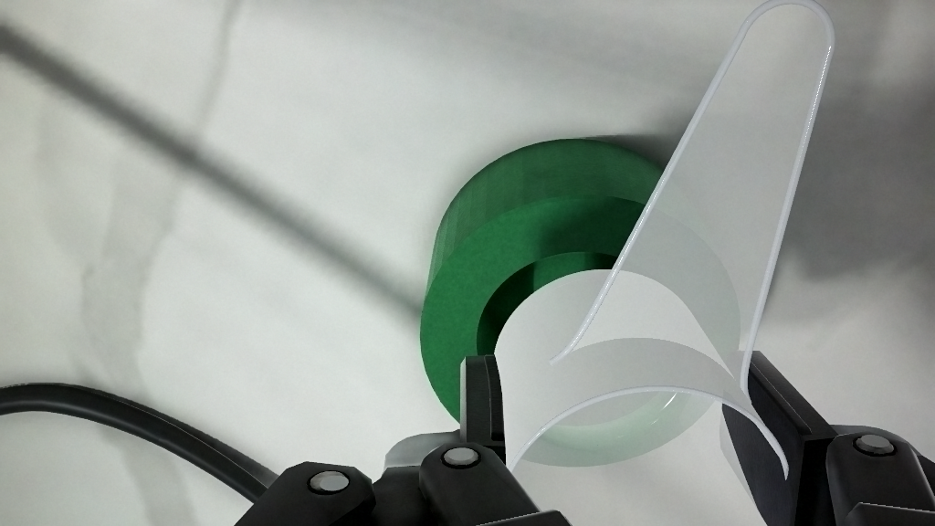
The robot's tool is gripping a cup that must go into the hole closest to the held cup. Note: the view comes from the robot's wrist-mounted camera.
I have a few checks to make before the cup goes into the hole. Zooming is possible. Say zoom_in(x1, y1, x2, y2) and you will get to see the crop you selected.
zoom_in(430, 46, 910, 526)
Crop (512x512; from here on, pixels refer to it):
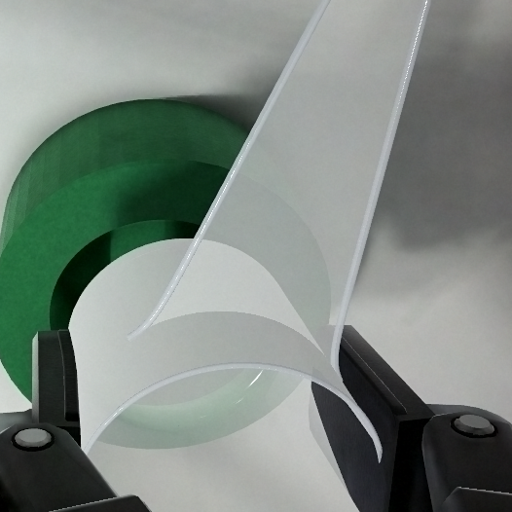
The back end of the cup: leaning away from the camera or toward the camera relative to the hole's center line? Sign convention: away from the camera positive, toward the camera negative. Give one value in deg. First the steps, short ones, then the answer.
If it were straight, the cup would be seen about 33° from end-on
It's seen about 33° from end-on
Its back end leans 33 - 33 = 0°
Answer: 0
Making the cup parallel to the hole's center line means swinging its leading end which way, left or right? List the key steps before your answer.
Leading end at [176, 332]
30 mm back along its center line: [205, 424]
If it were straight, that would be at [192, 429]
The difference has a component of 13.3 px right
At about 5.94 px/mm, that's 13.3 / 5.94 = 2.2 mm
Its back end leans asin(2.2 / 30) = 4° that way, so its leading end points left
Answer: right
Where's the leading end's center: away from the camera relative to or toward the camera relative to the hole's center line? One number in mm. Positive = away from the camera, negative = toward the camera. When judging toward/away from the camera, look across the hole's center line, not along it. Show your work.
Leading end at [176, 332], hole at [158, 317]
Gap along the axis ≈ 13.2 mm
Pushed straight in, it lands at [170, 298]
Its miss has a component of 17.3 px toward the camera
Scale that way ≈ 4.0 px/mm
Offset = 17.3 / 4.0 = 4.3 mm
Answer: -4.3
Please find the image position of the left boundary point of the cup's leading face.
[70, 351]
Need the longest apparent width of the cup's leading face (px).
216
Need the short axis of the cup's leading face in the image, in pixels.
182
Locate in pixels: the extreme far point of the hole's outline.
[172, 404]
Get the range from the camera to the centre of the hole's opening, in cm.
19.9 cm
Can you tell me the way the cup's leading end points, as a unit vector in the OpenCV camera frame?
[-0.03, -0.42, 0.91]
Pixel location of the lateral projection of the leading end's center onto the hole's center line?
[163, 352]
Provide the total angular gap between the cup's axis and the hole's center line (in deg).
4
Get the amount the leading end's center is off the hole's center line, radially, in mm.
5.4
